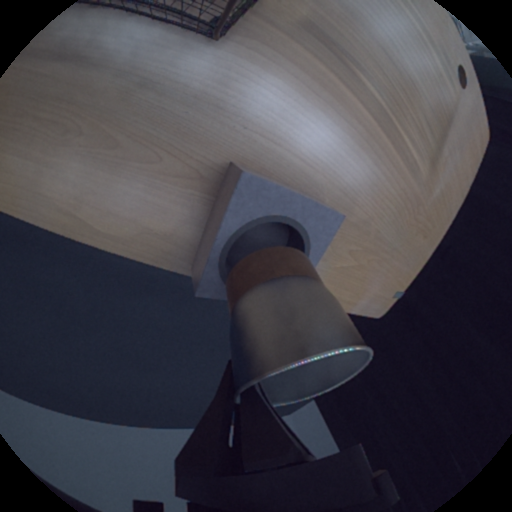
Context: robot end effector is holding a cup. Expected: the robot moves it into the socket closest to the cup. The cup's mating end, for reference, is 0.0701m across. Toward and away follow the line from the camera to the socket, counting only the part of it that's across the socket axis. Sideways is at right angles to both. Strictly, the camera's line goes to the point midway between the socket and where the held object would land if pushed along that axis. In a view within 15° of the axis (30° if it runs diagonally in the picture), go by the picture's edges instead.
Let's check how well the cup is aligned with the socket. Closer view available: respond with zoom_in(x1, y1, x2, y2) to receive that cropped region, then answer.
zoom_in(140, 170, 380, 410)
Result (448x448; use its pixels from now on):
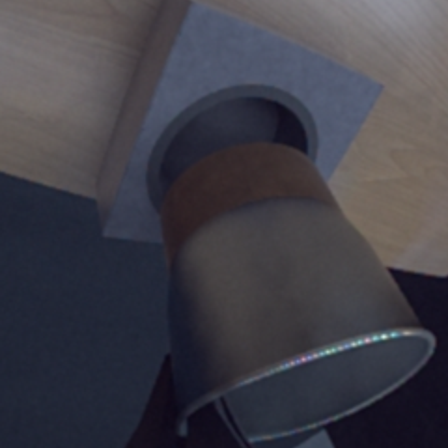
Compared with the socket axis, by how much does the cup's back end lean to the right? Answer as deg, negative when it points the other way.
-7
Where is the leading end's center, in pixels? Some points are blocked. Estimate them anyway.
(244, 211)
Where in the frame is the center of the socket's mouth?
(237, 169)
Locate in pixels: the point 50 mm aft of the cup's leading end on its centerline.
(280, 314)
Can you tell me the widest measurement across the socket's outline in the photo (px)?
159 px
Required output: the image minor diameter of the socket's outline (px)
120 px
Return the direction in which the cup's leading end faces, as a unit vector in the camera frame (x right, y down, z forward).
[-0.19, -0.60, 0.78]
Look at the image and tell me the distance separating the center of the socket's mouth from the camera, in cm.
18.2 cm
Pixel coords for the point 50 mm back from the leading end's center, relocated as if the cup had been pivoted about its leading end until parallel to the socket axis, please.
(297, 307)
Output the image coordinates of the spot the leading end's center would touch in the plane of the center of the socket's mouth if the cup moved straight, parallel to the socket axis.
(225, 176)
